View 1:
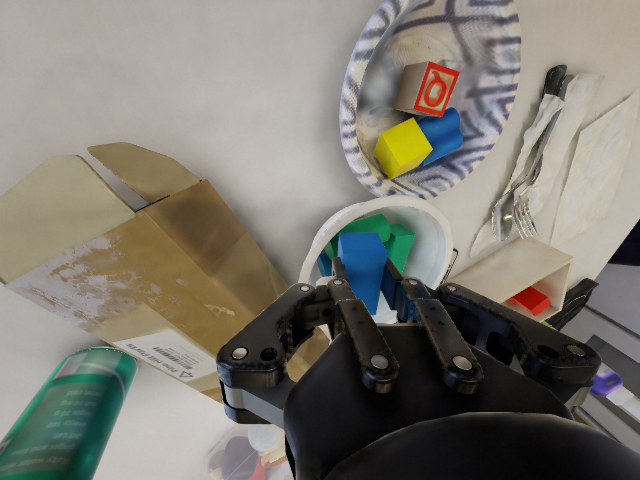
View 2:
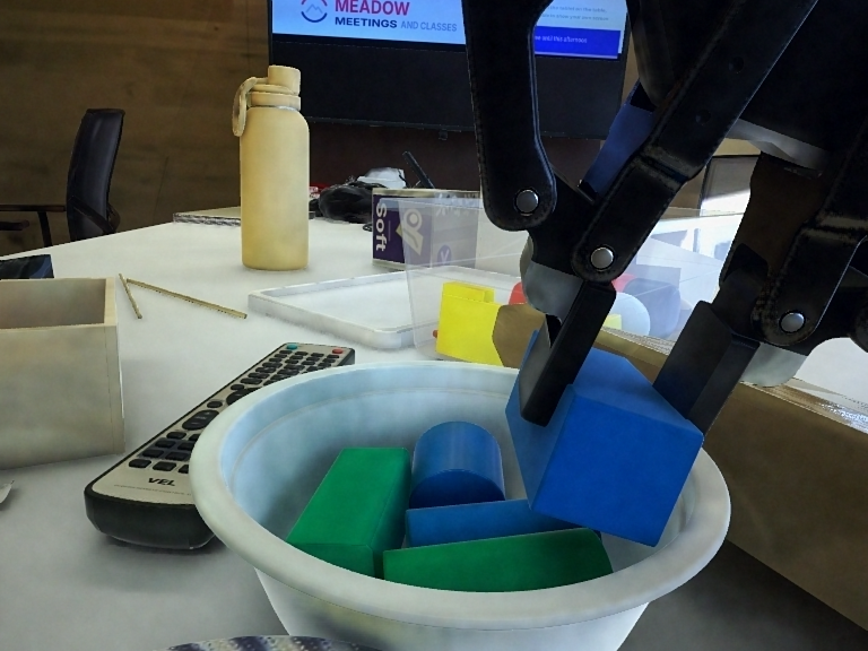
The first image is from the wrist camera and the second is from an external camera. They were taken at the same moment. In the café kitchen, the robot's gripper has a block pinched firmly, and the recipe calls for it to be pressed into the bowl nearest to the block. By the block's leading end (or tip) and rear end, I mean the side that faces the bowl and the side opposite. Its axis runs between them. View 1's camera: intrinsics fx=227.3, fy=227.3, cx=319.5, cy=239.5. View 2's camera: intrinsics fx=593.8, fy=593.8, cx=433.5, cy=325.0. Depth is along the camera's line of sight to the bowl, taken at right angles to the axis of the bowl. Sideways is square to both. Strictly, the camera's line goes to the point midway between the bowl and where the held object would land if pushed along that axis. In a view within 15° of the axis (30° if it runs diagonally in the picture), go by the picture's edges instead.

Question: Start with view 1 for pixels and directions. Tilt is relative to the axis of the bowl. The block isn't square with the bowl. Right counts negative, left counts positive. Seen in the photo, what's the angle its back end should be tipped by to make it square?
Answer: -12°

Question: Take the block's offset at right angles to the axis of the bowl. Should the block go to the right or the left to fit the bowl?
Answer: It should go to the right.

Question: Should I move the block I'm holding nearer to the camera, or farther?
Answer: I should move it farther.
